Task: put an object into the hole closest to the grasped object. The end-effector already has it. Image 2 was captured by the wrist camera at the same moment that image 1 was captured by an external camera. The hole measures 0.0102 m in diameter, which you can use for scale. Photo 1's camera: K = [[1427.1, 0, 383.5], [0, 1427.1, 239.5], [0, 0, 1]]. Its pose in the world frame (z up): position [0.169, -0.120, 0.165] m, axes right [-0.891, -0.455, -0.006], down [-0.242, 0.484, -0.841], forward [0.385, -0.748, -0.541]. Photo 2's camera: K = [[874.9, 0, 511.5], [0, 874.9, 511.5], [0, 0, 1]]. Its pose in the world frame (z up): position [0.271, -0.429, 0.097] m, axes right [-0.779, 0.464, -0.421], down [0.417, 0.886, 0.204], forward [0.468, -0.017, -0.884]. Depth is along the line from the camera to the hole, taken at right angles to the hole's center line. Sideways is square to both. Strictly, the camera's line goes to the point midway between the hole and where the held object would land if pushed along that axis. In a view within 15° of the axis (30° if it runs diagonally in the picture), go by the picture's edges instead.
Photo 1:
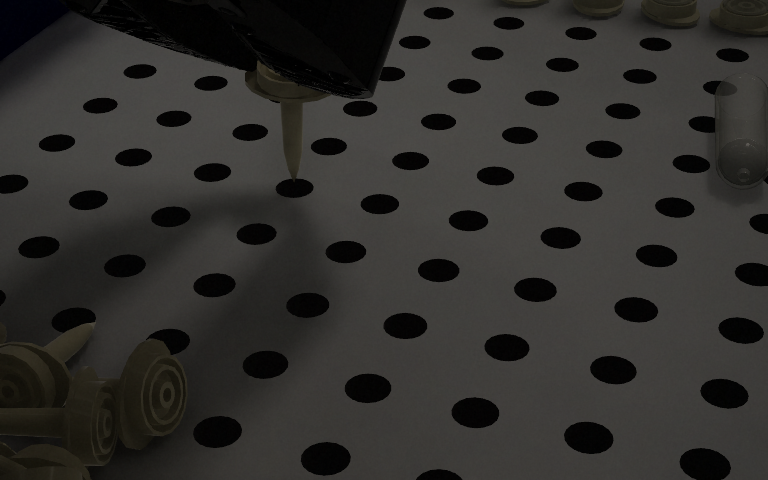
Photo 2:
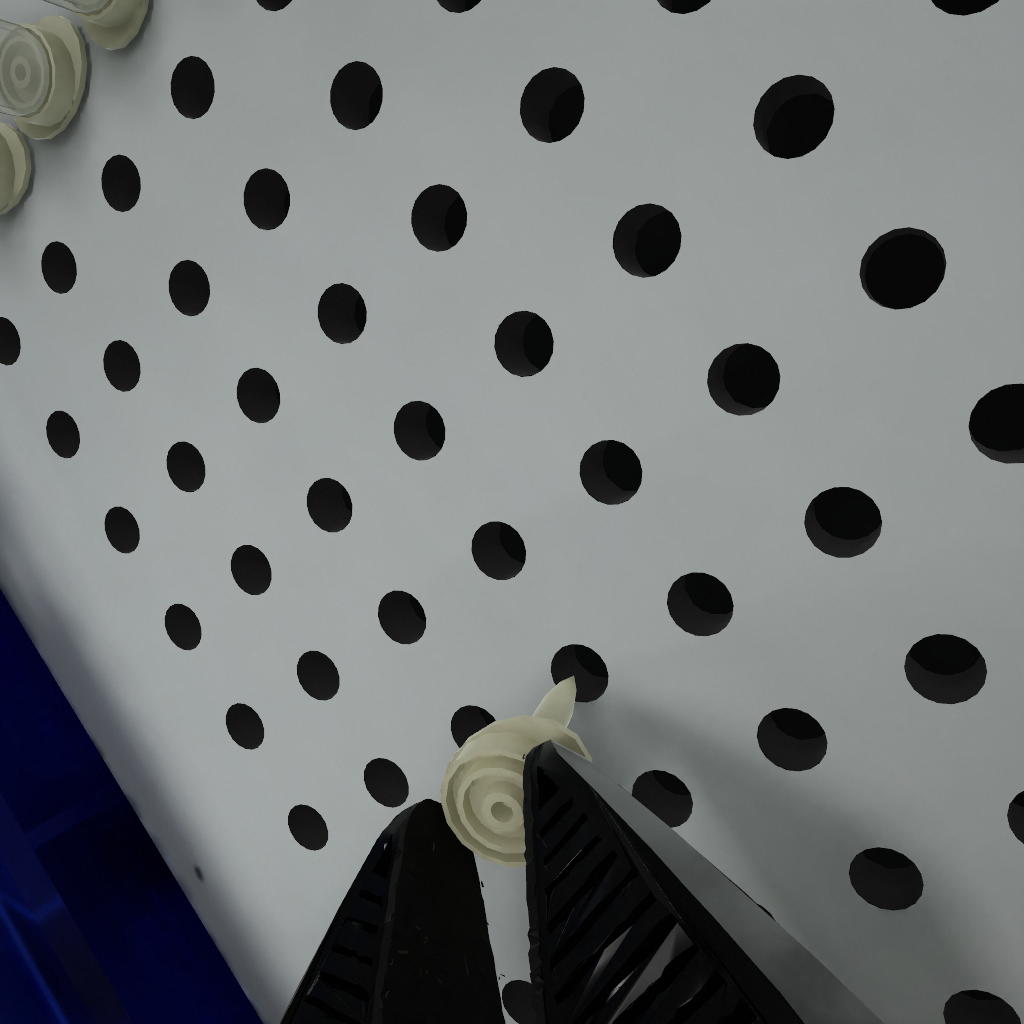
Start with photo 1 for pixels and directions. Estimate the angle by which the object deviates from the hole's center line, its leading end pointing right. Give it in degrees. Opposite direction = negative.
-1
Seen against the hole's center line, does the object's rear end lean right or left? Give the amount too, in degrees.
Right, 1 deg
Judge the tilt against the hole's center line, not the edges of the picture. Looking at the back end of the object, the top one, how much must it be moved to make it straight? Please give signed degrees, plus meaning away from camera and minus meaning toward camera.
+8°
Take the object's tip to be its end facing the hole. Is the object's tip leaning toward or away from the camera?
It's leaning away from the camera.
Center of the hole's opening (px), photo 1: (294, 188)
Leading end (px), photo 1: (294, 182)
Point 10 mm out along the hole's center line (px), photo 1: (293, 155)
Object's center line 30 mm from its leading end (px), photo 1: (291, 90)
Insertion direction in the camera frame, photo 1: [0.01, 0.84, 0.54]
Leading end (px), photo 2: (574, 675)
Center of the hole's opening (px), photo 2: (579, 673)
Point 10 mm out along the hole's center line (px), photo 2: (556, 696)
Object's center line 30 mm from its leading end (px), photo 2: (521, 774)
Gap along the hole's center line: 1 mm
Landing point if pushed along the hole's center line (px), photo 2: (577, 672)
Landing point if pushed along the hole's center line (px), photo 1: (294, 187)
